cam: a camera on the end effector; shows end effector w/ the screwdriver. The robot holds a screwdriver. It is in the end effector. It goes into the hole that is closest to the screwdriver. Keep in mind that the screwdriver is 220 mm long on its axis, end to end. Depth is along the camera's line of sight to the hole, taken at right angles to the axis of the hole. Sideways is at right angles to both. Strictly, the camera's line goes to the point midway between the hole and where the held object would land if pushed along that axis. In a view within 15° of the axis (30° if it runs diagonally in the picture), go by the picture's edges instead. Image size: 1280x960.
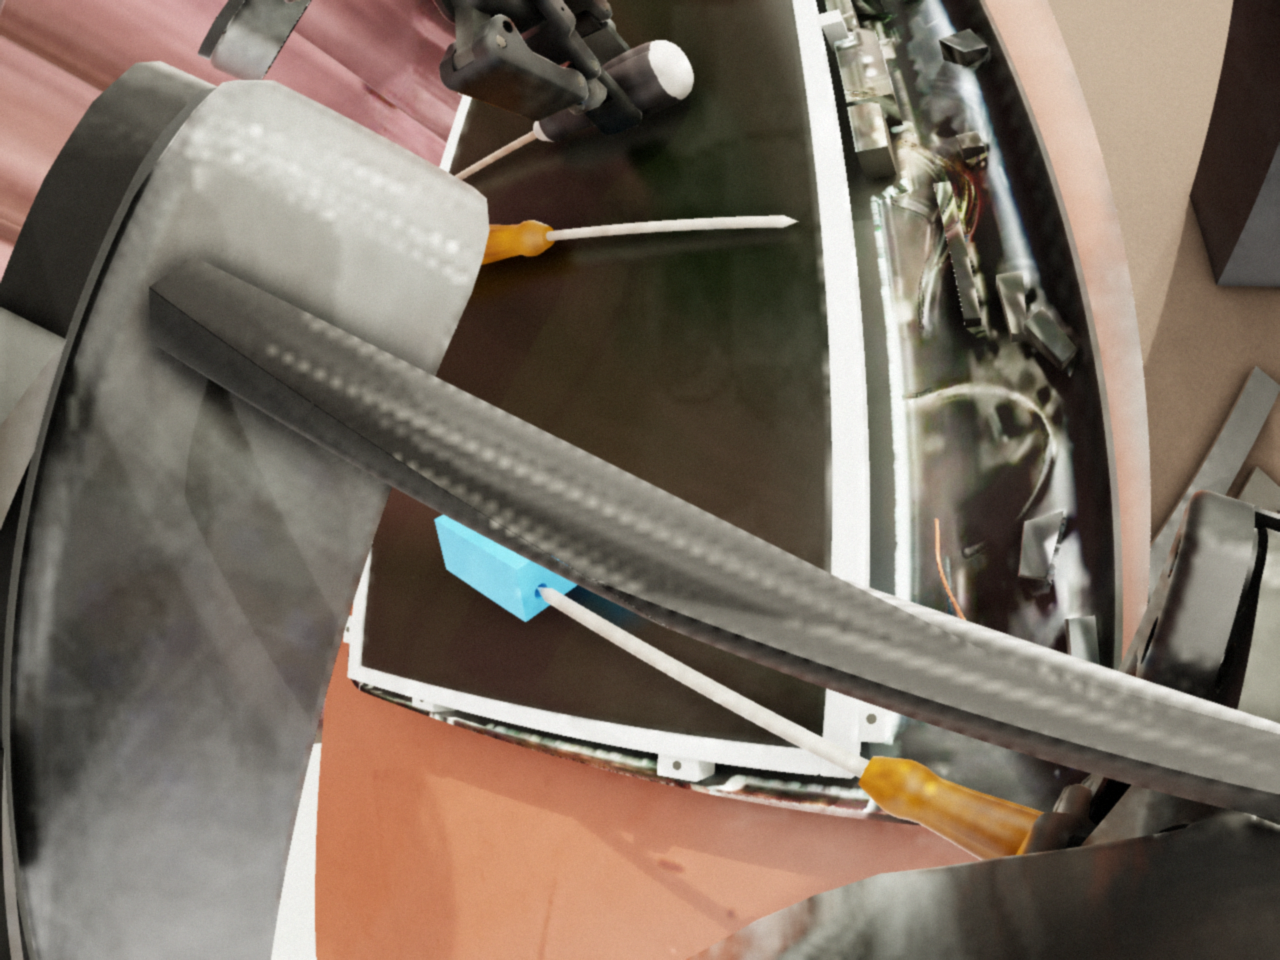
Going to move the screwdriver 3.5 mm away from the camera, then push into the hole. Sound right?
Yes. It's already straight, so go ahead.

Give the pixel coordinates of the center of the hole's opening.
x=540, y=591

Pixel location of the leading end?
x=536, y=587

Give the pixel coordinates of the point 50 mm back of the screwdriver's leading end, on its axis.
x=652, y=656

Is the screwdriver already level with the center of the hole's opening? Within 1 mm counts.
Yes

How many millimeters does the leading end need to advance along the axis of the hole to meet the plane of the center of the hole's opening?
0.1 mm

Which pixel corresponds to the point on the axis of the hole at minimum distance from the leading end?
x=541, y=591

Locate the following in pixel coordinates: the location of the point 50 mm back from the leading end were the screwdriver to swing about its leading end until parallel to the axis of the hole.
x=655, y=655

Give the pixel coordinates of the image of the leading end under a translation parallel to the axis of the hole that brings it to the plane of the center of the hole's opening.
x=535, y=586

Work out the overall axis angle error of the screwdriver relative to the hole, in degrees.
1°
